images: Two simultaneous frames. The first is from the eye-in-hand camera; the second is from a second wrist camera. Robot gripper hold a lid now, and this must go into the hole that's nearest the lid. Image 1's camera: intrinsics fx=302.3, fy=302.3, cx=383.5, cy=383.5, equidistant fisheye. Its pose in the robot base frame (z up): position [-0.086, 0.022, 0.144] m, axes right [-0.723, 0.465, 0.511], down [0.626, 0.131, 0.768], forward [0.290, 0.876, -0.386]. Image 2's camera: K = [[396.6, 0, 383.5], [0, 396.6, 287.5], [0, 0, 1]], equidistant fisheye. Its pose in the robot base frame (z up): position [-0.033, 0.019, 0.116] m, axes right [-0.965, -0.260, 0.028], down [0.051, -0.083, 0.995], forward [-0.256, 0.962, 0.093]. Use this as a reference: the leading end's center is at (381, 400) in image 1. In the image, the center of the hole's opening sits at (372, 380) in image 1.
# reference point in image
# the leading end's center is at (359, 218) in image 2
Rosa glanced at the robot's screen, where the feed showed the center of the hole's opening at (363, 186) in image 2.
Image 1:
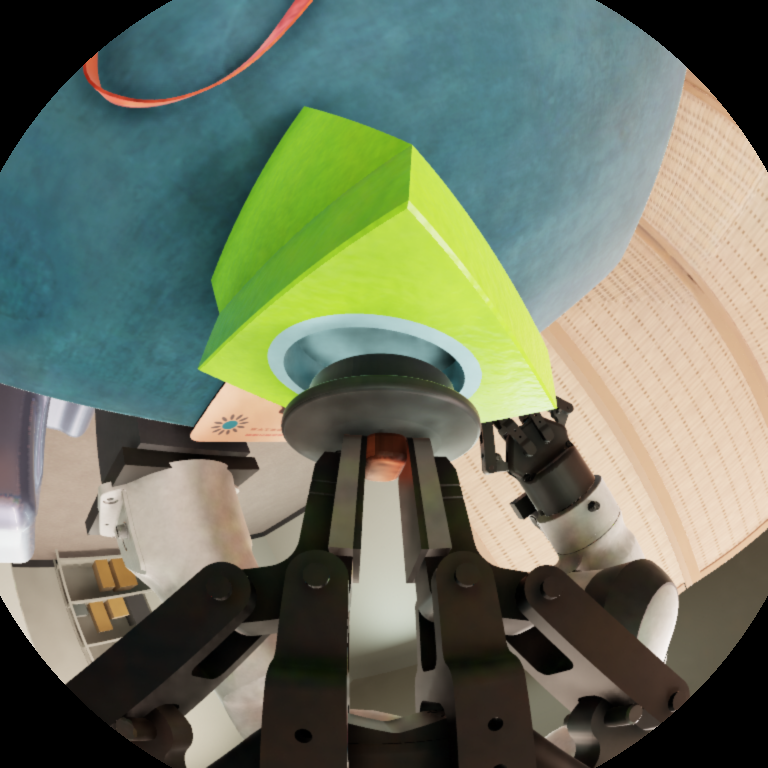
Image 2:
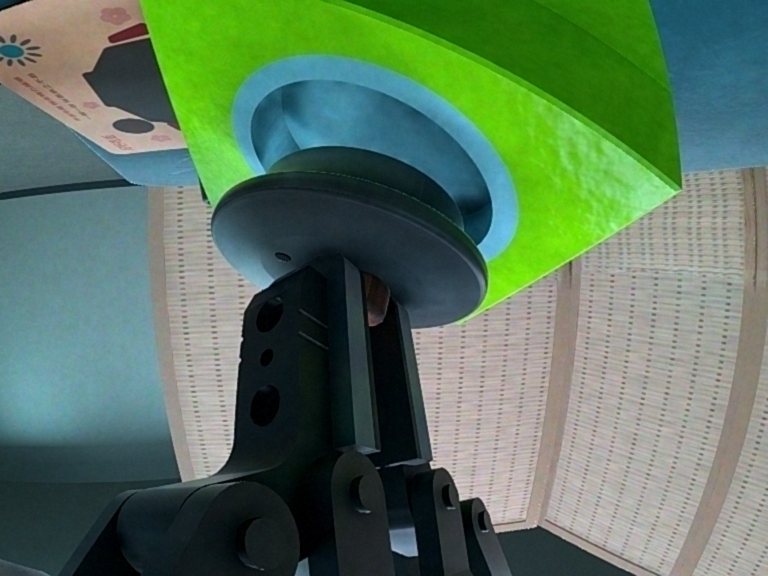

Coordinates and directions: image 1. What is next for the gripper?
Swing the lid's back end 4° to the left and 10° further from the camera, pivoting on its leading end. Move the lid 3.6 mm to the left. Then slide it straight in.
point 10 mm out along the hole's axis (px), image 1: (369, 407)
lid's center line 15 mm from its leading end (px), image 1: (380, 441)
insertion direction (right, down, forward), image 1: [0.09, -0.90, 0.42]
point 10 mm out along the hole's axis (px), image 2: (344, 218)
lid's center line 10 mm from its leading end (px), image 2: (349, 254)
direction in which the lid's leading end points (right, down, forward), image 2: [0.21, -0.89, 0.40]
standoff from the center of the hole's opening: 7.0 mm
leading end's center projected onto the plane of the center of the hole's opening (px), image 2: (371, 195)
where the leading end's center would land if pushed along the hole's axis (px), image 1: (383, 381)
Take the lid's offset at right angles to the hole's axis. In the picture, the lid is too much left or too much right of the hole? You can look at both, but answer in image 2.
Too much right
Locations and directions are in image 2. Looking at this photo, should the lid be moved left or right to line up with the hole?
It should be moved left.
